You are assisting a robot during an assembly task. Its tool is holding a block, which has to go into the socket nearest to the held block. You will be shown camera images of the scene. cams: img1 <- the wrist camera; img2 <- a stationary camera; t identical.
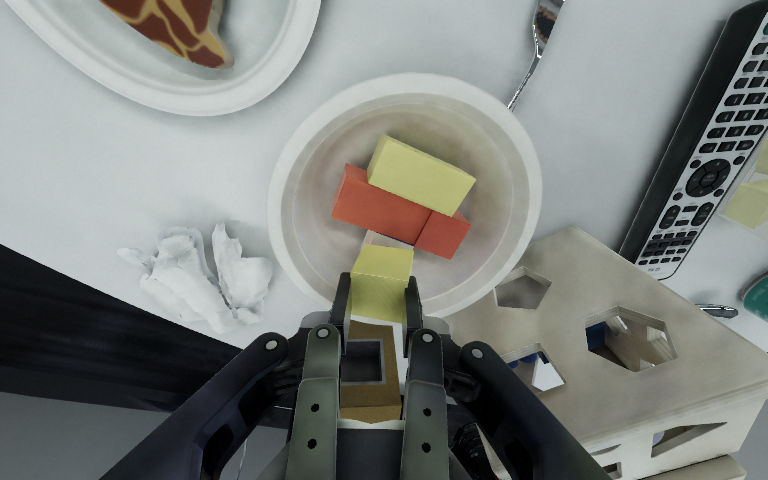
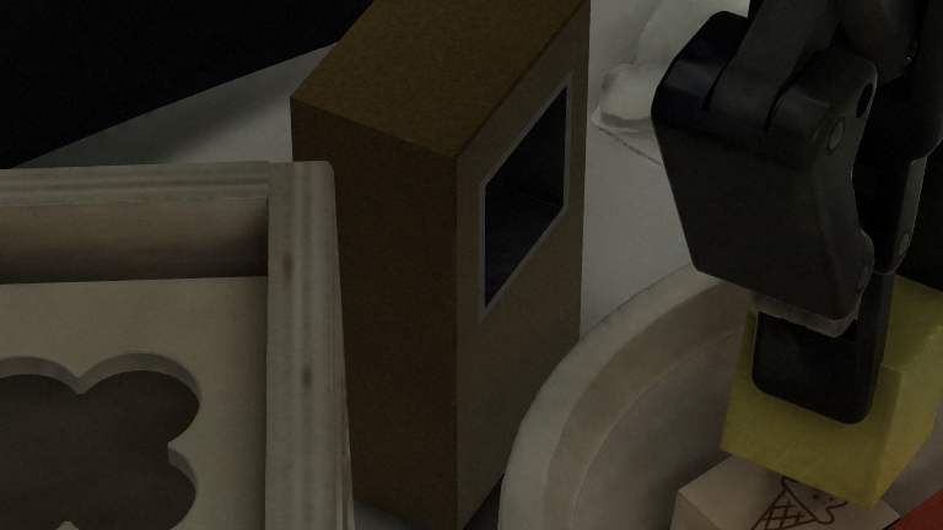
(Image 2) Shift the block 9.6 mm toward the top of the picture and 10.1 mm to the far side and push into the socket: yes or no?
No. Twist the block 15° counterclockwise, as seen from its tail end. Then make that move, and slide it straight in.

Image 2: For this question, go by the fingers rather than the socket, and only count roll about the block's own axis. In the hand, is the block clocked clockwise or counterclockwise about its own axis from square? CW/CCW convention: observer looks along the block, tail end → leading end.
Clockwise

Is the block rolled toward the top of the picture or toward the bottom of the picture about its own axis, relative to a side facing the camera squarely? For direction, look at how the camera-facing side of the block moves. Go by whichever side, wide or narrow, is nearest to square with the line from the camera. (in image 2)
Down
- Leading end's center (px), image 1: (381, 301)
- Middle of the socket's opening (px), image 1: (358, 360)
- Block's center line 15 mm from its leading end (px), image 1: (382, 281)
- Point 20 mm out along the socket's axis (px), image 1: (358, 341)
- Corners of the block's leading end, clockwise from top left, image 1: (364, 282), (409, 289), (403, 324), (350, 314)
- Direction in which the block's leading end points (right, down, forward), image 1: [-0.05, 0.87, 0.50]
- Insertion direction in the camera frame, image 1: [-0.05, 0.86, 0.51]
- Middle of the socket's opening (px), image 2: (525, 196)
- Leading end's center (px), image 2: (765, 344)
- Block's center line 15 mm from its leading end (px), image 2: (841, 373)
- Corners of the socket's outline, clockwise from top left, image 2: (566, 84), (563, 206), (484, 309), (485, 186)
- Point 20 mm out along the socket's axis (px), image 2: (620, 232)
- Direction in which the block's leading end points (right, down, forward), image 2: [-0.88, -0.35, 0.34]
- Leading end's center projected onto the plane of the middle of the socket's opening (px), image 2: (490, 238)
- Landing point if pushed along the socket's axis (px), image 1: (378, 360)
